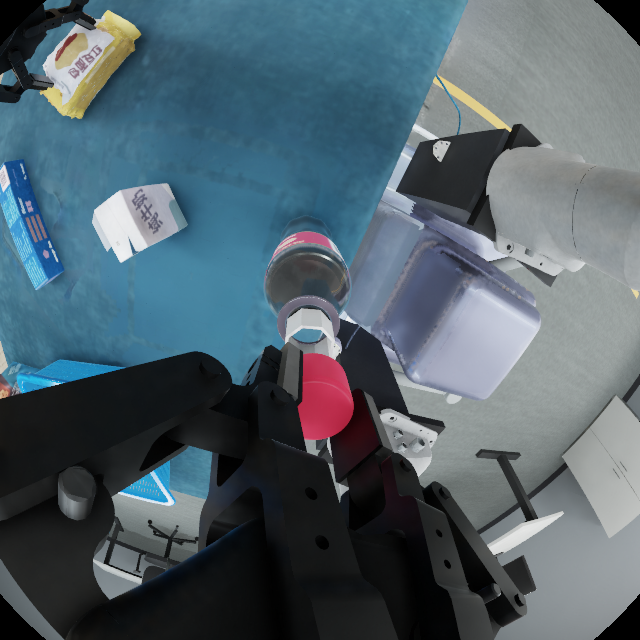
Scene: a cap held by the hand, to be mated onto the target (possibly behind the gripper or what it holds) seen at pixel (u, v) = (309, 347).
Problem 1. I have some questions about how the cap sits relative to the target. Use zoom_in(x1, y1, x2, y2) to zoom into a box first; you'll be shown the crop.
zoom_in(210, 290, 390, 470)
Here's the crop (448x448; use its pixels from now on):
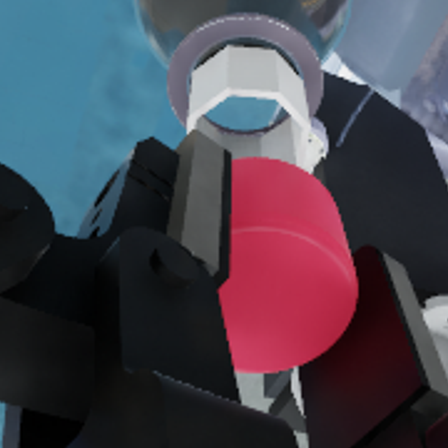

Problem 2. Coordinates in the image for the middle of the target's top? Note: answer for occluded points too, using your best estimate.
(247, 142)

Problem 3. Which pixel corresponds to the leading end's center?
(254, 235)

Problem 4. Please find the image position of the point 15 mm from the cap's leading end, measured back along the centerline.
(257, 285)

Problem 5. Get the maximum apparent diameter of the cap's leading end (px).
173 px

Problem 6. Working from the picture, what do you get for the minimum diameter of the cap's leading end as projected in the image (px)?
146 px

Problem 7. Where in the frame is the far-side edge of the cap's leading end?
(257, 304)

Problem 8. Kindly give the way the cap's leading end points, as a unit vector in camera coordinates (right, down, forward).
[-0.06, -0.32, 0.95]

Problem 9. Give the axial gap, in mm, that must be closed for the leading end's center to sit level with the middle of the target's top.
19.9 mm

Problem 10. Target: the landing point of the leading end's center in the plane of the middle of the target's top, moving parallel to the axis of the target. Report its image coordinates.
(251, 168)

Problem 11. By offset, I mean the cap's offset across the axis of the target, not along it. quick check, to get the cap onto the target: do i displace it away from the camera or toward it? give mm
toward the camera, 6.0 mm

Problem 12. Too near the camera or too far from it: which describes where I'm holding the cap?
Too far from it.

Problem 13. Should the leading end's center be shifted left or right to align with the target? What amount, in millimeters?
Left, 0.7 mm

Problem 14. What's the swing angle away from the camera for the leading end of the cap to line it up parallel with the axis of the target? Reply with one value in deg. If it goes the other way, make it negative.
-10

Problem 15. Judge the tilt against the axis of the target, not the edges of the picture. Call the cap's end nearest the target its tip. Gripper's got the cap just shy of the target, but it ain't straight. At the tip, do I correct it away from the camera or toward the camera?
Toward

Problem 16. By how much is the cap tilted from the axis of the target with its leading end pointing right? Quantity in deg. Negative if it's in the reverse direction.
-1

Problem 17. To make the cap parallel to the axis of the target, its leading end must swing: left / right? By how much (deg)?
Right, 1 deg
